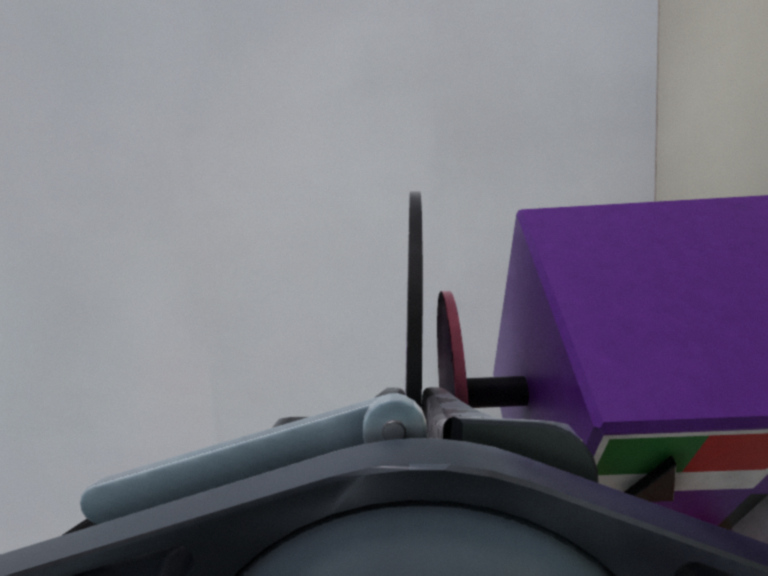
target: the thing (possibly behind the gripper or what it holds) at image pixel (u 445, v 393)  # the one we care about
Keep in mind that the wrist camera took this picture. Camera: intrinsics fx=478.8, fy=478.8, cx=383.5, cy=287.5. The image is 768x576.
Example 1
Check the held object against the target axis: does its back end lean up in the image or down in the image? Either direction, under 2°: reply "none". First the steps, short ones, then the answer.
Leading end at x=415, y=376
10 mm back along its center line: x=391, y=375
If it were straight, that would be at x=391, y=377
The difference has a component of 1.7 px up in the image
At about 2.46 px/mm, that's 1.7 / 2.46 = 0.7 mm
Its back end leans asin(0.7 / 10) = 4° that way, so its leading end points down in the image
=> up
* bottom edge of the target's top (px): x=453, y=505
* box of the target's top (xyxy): [436, 290, 458, 508]
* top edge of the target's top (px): x=438, y=292
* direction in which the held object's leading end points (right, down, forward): [1.00, 0.02, -0.05]
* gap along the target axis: 11.9 mm
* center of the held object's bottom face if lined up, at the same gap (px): x=416, y=395
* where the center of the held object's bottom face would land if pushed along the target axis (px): x=444, y=375
